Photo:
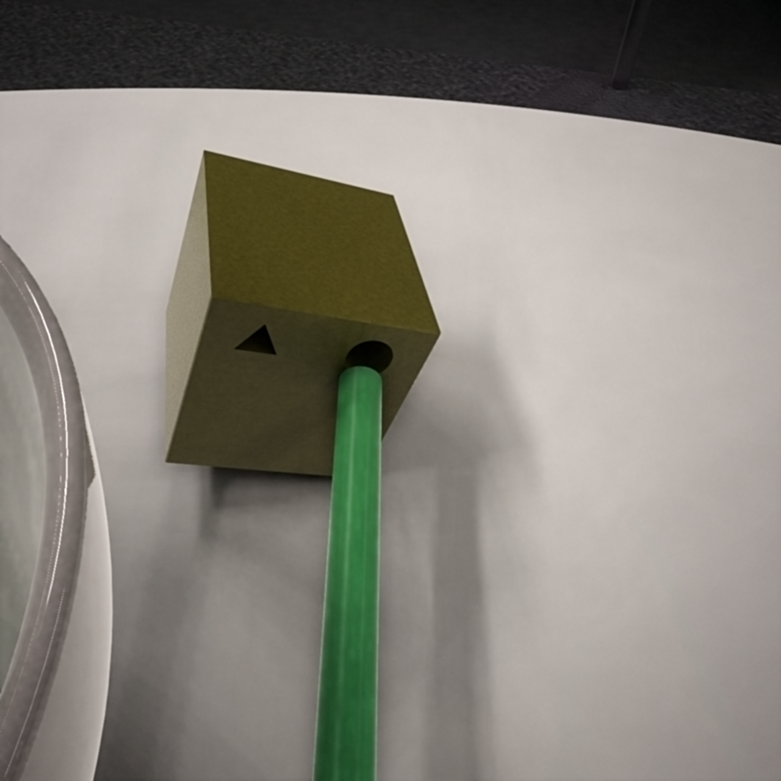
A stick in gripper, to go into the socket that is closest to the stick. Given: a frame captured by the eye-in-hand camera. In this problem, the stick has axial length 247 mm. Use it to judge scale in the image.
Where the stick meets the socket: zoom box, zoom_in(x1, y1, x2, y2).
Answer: zoom_in(280, 340, 460, 520)
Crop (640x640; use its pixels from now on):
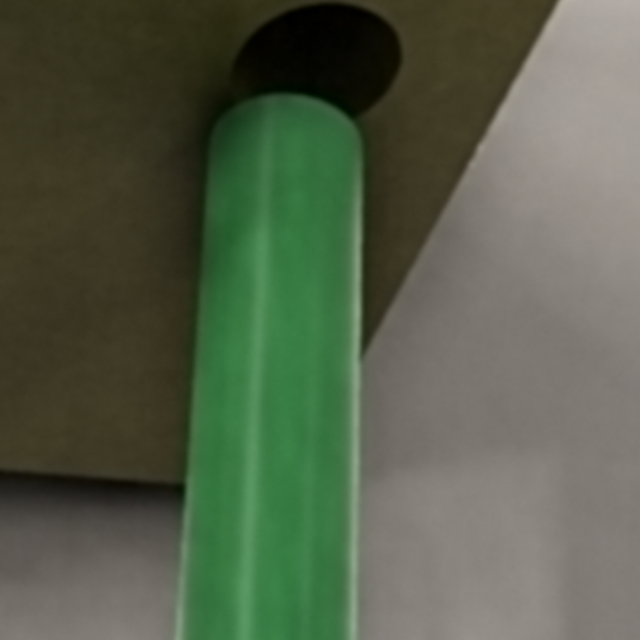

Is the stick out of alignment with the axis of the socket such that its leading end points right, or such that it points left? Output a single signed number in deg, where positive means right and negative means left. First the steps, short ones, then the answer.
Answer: Leading end at [286, 147]
20 mm back along its center line: [271, 452]
If it were straight, that would be at [354, 446]
The difference has a component of 81.6 px left
At about 20.99 px/mm, that's 81.6 / 20.99 = 3.9 mm
Its back end leans asin(3.9 / 20) = 11° that way, so its leading end points right
Final answer: 11

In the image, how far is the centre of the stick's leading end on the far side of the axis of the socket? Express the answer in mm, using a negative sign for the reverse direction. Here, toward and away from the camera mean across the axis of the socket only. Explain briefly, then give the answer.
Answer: Leading end at [286, 147], socket at [316, 68]
Gap along the axis ≈ 1.0 mm
Pushed straight in, it lands at [282, 134]
Its miss has a component of 56.3 px to the far side
Scale that way ≈ 13.23 px/mm
Offset = 56.3 / 13.23 = 4.3 mm
Final answer: 4.3

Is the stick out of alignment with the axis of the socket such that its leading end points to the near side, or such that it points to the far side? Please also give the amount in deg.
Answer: Far side, 2°
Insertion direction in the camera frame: [-0.19, -0.72, 0.66]
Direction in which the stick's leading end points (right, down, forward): [0.01, -0.74, 0.68]
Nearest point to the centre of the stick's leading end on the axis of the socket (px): [319, 81]
